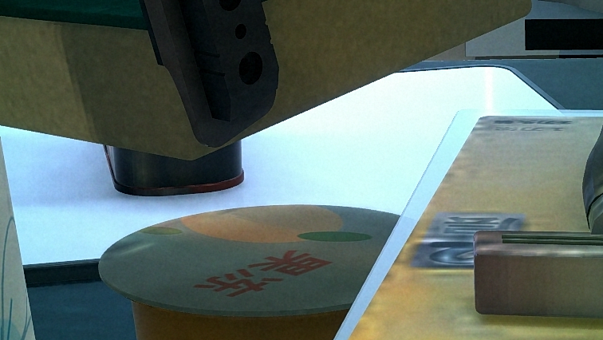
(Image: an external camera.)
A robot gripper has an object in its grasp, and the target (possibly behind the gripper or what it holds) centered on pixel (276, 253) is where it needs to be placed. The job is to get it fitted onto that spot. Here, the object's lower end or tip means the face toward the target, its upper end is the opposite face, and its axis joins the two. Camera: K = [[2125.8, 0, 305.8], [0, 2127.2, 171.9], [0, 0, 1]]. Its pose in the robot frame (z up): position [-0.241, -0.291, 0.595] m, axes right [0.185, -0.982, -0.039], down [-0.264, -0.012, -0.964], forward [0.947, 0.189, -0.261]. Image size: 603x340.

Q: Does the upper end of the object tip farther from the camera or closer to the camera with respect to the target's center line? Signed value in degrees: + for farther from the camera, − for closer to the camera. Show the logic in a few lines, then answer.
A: If it were straight, the object would be seen about 78° from end-on
It's seen about 75° from end-on
Its upper end leans 78 - 75 = 3° closer to the camera, so its lower end points farther from the camera
So: -3
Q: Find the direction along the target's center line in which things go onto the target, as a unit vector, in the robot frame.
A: [0.00, 0.00, -1.00]
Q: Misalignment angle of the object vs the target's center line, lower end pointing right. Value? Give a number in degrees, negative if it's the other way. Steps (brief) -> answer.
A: Lower end at (259, 69)
10 mm back along its center line: (253, 26)
If it were straight, that would be at (257, 25)
The difference has a component of 4.0 px left
At about 4.47 px/mm, that's 4.0 / 4.47 = 0.9 mm
Its upper end leans asin(0.9 / 10) = 5° that way, so its lower end points right
So: +5
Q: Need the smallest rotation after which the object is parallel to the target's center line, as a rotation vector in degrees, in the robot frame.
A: [4, 4, 0]
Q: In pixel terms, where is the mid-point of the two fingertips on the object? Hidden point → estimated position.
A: (119, 101)
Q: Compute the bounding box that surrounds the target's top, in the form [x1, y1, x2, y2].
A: [98, 204, 455, 312]
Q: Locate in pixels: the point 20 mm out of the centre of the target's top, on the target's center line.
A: (272, 170)
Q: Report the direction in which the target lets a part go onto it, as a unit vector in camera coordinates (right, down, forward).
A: [0.04, 0.96, 0.26]
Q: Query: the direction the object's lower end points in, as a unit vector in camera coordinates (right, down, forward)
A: [0.13, 0.94, 0.31]
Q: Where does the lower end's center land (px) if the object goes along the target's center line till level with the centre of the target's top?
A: (267, 255)
